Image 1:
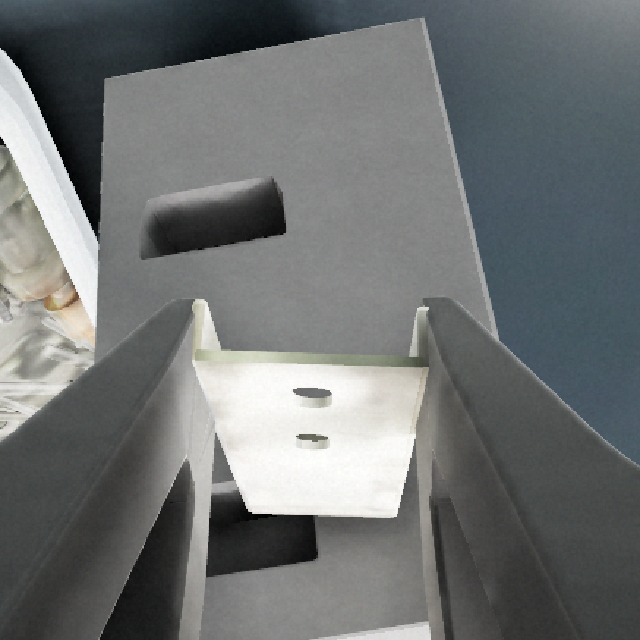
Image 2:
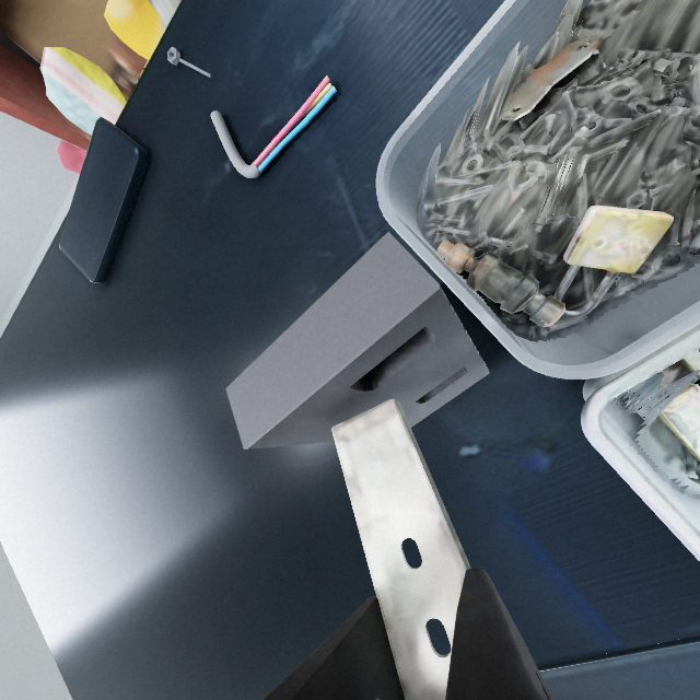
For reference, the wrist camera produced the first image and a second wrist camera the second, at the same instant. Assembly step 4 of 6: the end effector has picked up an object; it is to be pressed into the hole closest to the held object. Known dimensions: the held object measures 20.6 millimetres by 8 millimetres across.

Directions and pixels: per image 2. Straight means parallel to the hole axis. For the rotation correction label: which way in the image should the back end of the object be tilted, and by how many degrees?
Right, 9.4°

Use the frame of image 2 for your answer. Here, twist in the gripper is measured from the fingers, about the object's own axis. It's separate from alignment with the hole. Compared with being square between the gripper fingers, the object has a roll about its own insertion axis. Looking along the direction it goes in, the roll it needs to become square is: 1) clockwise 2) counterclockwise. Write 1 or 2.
2

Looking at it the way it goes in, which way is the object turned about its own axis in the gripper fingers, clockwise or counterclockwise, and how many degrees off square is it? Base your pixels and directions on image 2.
2.7° clockwise

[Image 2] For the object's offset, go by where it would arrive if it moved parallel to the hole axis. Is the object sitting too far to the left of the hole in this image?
Yes

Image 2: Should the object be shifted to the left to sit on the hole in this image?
No

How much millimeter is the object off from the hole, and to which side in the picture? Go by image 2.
14.9 mm to the left

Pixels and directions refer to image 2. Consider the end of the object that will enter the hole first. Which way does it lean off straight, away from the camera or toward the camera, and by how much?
Away from the camera, 4.1°

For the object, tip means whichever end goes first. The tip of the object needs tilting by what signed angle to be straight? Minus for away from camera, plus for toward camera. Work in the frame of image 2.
+4.1°

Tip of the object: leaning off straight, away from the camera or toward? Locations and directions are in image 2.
Away

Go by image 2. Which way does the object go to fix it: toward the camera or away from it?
Toward the camera, 5.6 mm.

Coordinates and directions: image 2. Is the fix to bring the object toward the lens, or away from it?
Toward the lens, 5.6 mm.

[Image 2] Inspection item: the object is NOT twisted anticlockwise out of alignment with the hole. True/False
True

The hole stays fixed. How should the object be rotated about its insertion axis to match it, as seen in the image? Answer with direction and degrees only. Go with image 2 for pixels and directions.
counterclockwise 8.8 degrees

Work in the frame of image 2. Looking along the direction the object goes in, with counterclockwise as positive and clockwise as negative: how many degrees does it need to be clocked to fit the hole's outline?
8.8°
